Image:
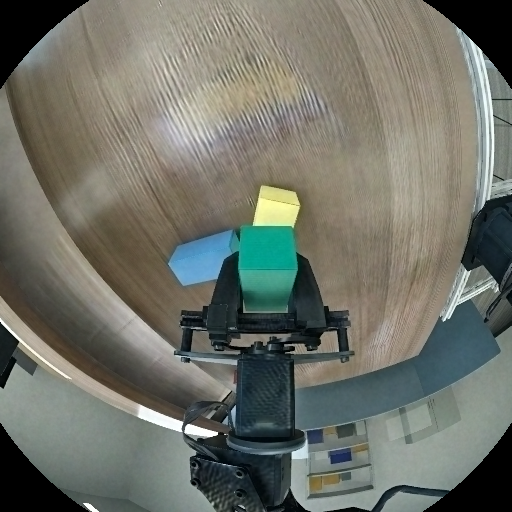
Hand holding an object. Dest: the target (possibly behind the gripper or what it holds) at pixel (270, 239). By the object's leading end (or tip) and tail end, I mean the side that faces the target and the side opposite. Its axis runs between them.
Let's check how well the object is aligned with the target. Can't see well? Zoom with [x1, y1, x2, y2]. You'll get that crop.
[180, 170, 360, 350]
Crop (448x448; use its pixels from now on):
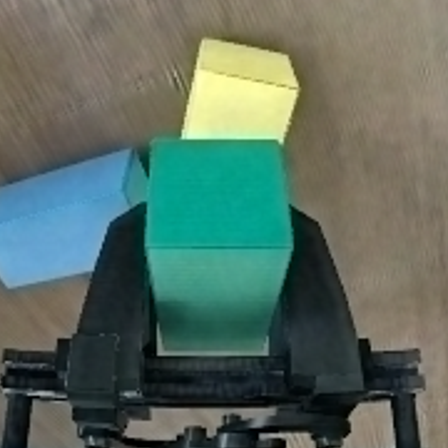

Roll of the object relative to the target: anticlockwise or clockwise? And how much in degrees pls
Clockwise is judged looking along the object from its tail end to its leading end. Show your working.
Across its leading end, its midline runs from [159, 213] to [268, 213]
Matched to the target, that would run from [160, 207] to [266, 219]
So it's rolled about 11° anticlockwise
=> 11° anticlockwise

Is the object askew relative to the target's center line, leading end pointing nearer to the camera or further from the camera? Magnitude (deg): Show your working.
If it were straight, the object would be seen about 37° from end-on
It's seen about 55° from end-on
Its tail end leans 55 - 37 = 18° further from the camera, so its leading end points nearer to the camera
=> 18° nearer

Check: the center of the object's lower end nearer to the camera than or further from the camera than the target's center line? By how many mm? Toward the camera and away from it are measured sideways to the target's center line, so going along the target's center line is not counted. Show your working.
Leading end at [214, 213], target at [226, 171]
Gap along the axis ≈ 17.9 mm
Pushed straight on, it lands at [213, 177]
Its miss has a component of 5.4 px further from the camera
Scale that way ≈ 2.85 px/mm
Offset = 5.4 / 2.85 = 1.9 mm
=> 1.9 mm further
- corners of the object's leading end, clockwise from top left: [150, 136], [281, 137], [258, 267], [166, 267]
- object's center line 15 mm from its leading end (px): [214, 262]
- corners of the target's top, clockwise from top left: [197, 66], [302, 88], [248, 255], [162, 242]
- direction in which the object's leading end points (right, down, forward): [0.02, -0.82, 0.57]
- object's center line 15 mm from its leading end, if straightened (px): [214, 249]
